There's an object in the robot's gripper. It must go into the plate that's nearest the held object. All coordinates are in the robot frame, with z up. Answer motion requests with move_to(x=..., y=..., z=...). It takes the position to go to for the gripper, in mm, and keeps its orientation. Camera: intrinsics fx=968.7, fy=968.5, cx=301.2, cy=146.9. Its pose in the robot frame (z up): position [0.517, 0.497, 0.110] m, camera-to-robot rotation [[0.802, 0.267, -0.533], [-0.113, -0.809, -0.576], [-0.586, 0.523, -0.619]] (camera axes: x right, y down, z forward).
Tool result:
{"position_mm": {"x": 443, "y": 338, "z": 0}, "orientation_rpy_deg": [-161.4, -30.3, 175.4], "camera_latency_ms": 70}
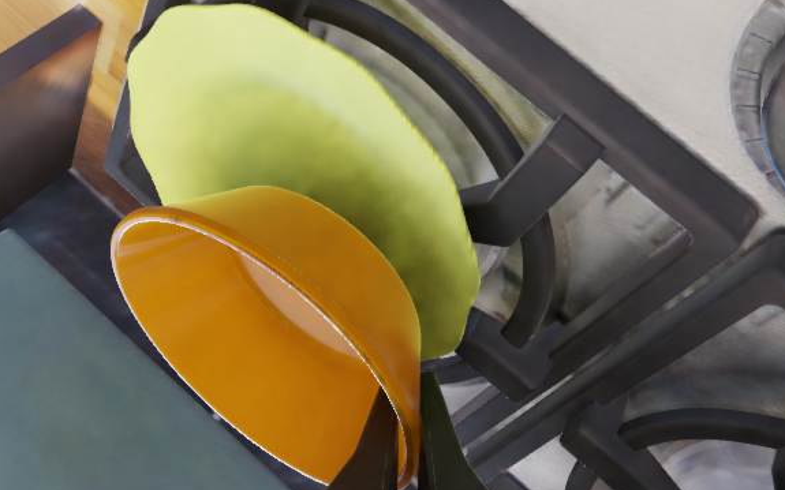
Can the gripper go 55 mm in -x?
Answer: move_to(x=388, y=338, z=0)

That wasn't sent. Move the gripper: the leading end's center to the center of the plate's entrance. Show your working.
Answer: Now at {"x": 443, "y": 338, "z": 0}
Move by {"x": -15, "y": 11, "z": -6}
x: 443 - 15 = 428
y: 338 + 11 = 349
z: 0 - 6 = -6
So: move_to(x=428, y=349, z=-6)
